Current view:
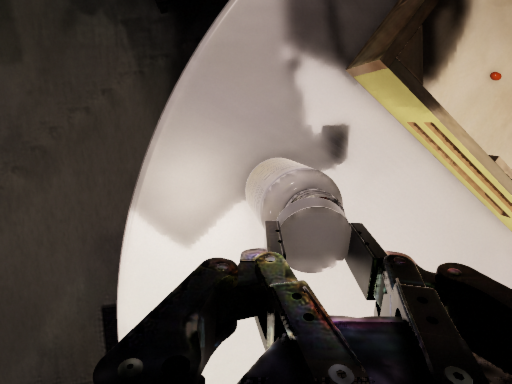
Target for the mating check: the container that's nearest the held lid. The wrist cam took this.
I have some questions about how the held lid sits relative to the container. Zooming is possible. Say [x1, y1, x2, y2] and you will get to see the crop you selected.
[210, 150, 370, 310]
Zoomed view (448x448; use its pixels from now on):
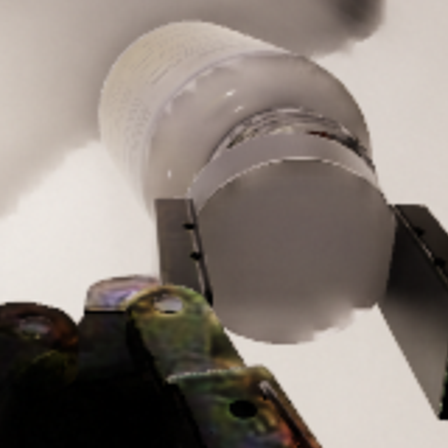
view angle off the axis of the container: 29°
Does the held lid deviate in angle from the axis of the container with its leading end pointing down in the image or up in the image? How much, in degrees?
10° up
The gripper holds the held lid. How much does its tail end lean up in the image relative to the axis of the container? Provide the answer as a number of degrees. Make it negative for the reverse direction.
-10
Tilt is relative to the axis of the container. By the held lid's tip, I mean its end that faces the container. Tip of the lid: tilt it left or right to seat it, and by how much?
Left by 11°
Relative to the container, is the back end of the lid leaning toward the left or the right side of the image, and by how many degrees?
Toward the left side, 11 degrees
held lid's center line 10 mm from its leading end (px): (290, 253)
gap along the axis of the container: 10.3 mm
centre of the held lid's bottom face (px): (281, 225)
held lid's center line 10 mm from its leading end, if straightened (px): (301, 244)
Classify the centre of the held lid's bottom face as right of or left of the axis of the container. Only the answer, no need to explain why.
left
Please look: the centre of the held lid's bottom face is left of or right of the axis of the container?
left
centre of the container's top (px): (302, 207)
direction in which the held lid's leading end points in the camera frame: [-0.01, -0.39, 0.92]
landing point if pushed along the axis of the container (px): (263, 209)
